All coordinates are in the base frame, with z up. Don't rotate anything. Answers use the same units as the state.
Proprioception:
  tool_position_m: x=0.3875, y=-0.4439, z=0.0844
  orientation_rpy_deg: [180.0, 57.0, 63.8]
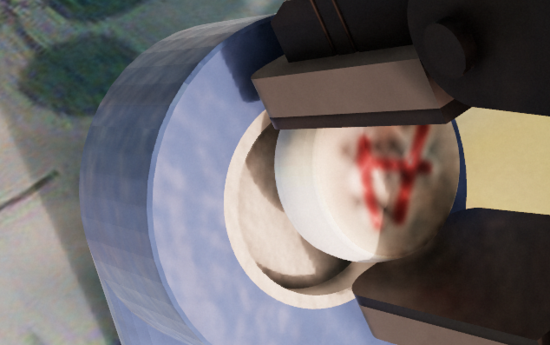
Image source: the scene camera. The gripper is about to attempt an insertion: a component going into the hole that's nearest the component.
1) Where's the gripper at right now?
x=0.3875, y=-0.4439, z=0.0844
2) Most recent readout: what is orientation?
[180.0, 57.0, 63.8]
